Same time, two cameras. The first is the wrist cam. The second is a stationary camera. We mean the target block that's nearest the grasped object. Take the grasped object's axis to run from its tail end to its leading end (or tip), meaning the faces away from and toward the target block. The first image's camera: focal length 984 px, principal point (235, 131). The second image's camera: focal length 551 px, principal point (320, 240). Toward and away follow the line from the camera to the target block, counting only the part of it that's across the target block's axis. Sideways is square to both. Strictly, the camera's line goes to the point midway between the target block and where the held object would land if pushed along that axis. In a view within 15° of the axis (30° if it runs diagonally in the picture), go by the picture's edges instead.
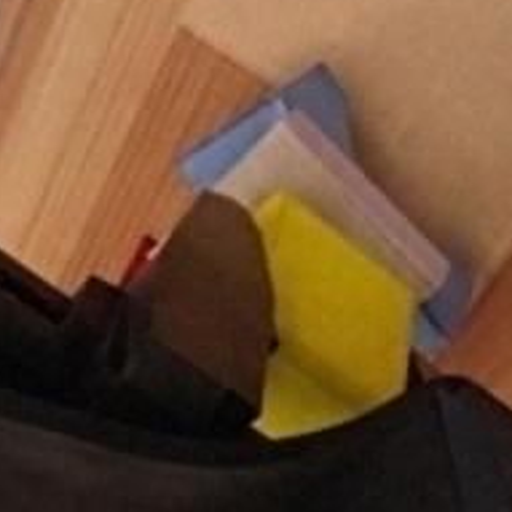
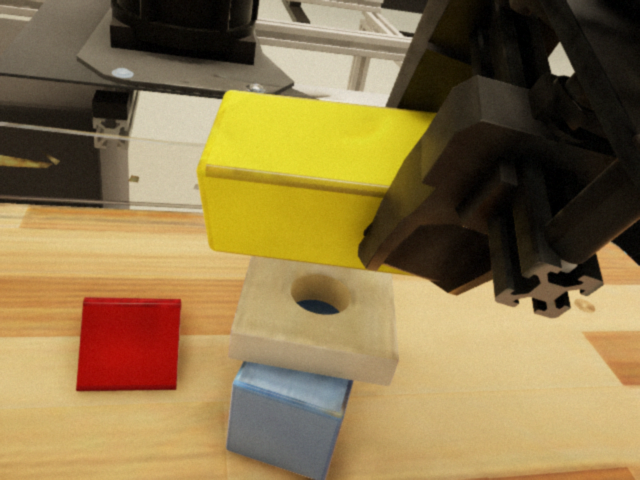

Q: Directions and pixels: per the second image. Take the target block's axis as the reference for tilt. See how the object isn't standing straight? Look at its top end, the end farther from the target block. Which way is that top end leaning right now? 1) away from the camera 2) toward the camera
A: 2
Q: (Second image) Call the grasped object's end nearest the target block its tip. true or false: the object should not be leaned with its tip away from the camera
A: true
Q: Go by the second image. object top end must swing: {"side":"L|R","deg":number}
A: {"side":"R","deg":4}
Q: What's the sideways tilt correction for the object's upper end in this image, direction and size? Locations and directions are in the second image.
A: Right, 4°
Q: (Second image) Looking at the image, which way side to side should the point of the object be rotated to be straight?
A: Left
